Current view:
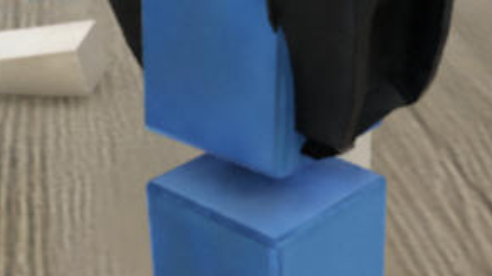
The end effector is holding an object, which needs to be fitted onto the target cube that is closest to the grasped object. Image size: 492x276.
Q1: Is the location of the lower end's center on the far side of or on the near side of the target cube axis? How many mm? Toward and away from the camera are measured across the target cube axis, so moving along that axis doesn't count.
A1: Far side, 7.9 mm
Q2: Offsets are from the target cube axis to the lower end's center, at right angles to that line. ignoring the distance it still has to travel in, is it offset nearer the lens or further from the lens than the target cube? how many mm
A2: further from the lens, 7.9 mm
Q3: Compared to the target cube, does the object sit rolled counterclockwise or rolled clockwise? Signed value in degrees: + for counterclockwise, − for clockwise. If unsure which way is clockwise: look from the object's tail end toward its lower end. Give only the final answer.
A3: 5
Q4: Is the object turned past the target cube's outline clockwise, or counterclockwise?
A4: counterclockwise
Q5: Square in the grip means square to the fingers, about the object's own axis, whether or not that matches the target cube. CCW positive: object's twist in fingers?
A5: +6°
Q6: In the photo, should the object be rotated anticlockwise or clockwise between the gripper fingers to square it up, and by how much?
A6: It should be rotated 6° clockwise between the fingers.
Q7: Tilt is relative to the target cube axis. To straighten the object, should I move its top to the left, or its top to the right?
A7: Top to the left
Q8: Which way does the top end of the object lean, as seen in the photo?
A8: Right
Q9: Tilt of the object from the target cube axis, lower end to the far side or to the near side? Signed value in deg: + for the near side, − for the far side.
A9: 2
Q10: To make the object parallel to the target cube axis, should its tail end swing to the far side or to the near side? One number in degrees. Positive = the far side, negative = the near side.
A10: -2
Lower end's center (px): (265, 127)
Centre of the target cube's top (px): (267, 178)
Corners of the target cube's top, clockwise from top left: (140, 181), (259, 122), (390, 175), (275, 244)
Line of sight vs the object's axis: 65°
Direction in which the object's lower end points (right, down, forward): [-0.08, 0.89, 0.45]
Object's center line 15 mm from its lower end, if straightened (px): (263, 45)
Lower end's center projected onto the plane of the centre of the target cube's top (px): (266, 155)
